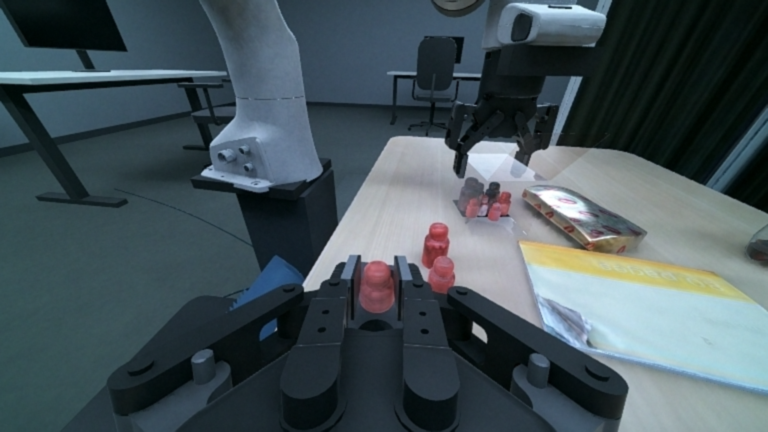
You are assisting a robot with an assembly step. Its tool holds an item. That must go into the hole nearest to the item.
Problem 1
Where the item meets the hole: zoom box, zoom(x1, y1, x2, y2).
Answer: zoom(270, 200, 450, 380)
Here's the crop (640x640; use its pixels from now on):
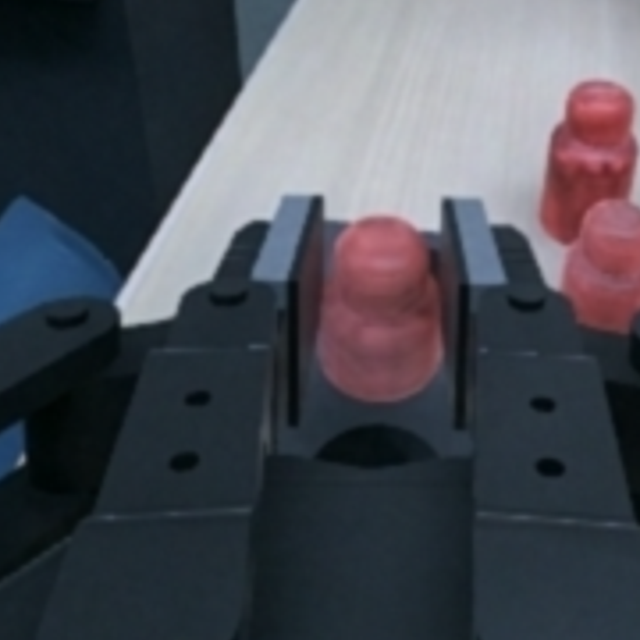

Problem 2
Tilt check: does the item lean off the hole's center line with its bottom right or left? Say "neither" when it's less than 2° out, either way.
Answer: neither

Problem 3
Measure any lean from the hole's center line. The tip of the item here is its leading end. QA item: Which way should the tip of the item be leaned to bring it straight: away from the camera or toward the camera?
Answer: The tip should be leaned 3° toward the camera.

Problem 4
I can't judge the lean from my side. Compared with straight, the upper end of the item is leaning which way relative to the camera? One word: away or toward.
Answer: toward

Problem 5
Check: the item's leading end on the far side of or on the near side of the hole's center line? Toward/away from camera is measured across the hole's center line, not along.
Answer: Far side
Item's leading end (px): [380, 349]
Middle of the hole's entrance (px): [376, 489]
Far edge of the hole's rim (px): [377, 424]
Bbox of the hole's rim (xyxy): [301, 424, 450, 565]
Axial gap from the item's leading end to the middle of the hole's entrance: 27 mm
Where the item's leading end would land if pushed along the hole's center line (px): [379, 439]
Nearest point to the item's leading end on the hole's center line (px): [377, 398]
